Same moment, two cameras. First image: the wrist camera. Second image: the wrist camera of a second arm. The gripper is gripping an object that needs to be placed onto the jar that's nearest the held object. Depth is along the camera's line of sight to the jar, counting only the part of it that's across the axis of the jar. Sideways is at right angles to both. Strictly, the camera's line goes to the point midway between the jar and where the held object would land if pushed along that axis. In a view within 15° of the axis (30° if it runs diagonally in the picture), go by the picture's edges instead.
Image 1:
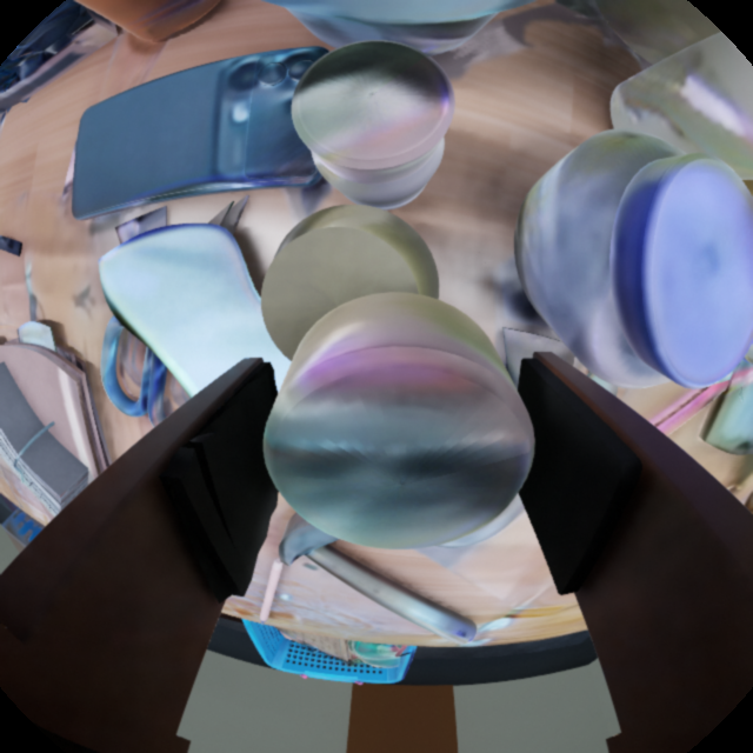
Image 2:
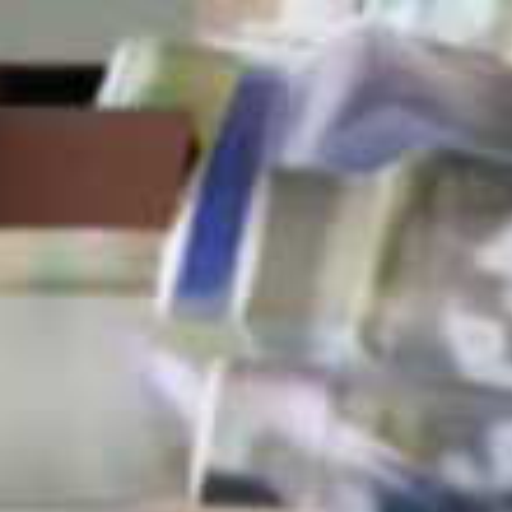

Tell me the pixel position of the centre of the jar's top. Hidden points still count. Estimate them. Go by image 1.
(338, 305)
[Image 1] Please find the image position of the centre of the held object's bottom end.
(397, 402)
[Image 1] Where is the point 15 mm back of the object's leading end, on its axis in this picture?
(398, 452)
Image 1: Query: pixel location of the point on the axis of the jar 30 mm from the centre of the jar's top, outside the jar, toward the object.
(308, 340)
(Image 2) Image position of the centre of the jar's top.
(250, 242)
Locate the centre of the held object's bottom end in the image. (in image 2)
(198, 149)
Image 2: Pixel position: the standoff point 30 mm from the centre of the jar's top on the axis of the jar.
(102, 237)
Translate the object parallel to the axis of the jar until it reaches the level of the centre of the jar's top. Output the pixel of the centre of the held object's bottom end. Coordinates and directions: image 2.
(264, 153)
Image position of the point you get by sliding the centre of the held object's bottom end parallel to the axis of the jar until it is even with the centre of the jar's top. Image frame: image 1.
(396, 378)
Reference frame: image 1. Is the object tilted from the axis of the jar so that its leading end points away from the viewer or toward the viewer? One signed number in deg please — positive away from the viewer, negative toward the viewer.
-10
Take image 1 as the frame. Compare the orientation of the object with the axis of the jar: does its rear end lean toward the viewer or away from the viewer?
away
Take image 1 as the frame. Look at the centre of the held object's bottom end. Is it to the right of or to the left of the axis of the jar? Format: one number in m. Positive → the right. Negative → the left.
+0.0178
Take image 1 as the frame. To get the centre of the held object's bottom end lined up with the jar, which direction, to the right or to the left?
left
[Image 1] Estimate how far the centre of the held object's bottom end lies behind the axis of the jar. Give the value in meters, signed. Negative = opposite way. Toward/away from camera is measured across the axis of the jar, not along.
+0.0147
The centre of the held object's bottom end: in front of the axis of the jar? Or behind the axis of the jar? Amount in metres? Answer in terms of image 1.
0.0147 m behind
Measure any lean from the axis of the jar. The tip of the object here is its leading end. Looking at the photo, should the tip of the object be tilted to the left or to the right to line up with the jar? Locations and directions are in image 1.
To the right.
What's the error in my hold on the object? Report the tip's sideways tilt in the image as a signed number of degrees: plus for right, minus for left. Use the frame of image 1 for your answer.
-3°
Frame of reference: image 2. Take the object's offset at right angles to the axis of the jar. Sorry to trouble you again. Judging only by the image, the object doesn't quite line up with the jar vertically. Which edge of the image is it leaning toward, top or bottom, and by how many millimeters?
Top, 21.3 mm
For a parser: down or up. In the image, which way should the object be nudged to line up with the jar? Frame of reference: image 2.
down
